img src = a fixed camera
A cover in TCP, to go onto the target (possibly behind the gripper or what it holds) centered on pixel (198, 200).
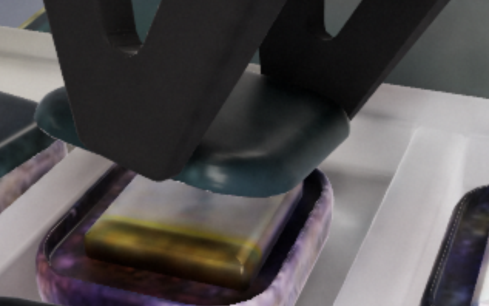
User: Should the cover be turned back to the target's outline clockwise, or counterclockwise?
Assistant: counterclockwise
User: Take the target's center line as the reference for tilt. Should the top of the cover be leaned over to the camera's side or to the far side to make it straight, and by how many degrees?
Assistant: To the camera's side, 7 degrees.
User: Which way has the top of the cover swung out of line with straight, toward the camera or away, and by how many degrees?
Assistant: Away from the camera, 7°
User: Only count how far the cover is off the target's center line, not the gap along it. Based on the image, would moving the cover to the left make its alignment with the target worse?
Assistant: No
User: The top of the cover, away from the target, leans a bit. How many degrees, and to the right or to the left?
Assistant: 11° to the right
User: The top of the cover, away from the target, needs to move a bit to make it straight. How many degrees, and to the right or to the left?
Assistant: 11° to the left
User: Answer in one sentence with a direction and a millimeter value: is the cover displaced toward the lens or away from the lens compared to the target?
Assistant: It is displaced 2 mm away from the lens.
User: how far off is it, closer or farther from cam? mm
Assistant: farther, 2 mm
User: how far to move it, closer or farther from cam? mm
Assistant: closer, 2 mm
